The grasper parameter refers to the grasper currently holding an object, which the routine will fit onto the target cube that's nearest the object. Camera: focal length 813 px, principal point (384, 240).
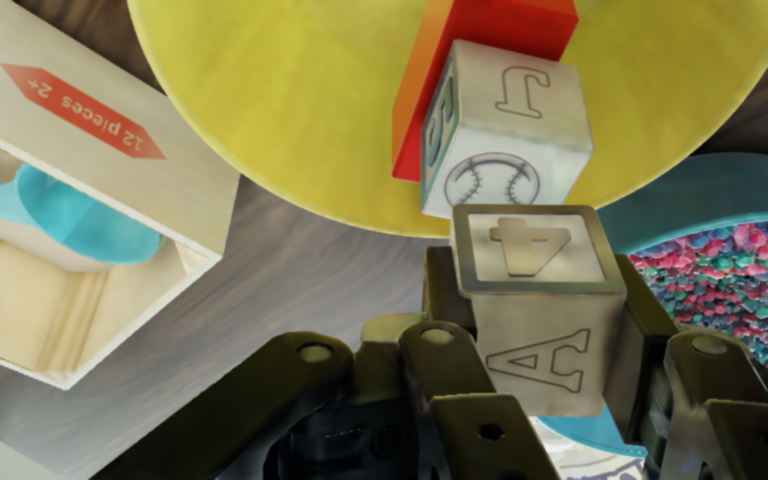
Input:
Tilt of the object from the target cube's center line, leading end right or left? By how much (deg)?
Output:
4° left
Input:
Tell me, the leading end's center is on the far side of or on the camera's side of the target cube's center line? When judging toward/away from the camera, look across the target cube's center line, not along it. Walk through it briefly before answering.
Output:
Leading end at (516, 264), target cube at (503, 185)
Gap along the axis ≈ 16.6 mm
Pushed straight on, it lands at (510, 208)
Its miss has a component of 24.1 px away from the camera
Scale that way ≈ 3.11 px/mm
Offset = 24.1 / 3.11 = 7.7 mm
Answer: far side
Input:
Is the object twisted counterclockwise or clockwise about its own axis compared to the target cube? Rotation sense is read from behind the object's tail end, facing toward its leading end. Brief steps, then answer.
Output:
Across its leading end, its midline runs from (448, 264) to (584, 264)
Matched to the target cube, that would run from (450, 250) to (580, 278)
So it's rolled about 14° counterclockwise
Answer: counterclockwise
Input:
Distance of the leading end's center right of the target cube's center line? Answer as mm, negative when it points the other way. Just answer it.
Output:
1.0
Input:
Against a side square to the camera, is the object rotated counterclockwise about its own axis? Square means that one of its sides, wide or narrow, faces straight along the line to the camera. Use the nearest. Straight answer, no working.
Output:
no
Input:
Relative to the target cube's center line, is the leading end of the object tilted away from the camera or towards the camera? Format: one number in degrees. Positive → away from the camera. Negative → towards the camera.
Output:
16
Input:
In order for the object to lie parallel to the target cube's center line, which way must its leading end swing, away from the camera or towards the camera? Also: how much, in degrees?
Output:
16° towards
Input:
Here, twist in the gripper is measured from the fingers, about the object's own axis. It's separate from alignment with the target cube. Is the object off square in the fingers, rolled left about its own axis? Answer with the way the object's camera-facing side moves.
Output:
yes
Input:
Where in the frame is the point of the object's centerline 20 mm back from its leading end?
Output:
(529, 322)
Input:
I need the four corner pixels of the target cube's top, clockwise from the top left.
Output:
(458, 120), (596, 150), (543, 240), (419, 216)
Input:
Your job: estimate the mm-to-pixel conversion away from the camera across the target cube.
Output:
3.2
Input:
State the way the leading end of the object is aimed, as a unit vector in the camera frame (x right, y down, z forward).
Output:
[0.01, -0.53, 0.85]
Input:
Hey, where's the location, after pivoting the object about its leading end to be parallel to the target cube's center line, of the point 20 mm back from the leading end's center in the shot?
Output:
(524, 341)
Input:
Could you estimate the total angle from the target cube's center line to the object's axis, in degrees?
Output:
16
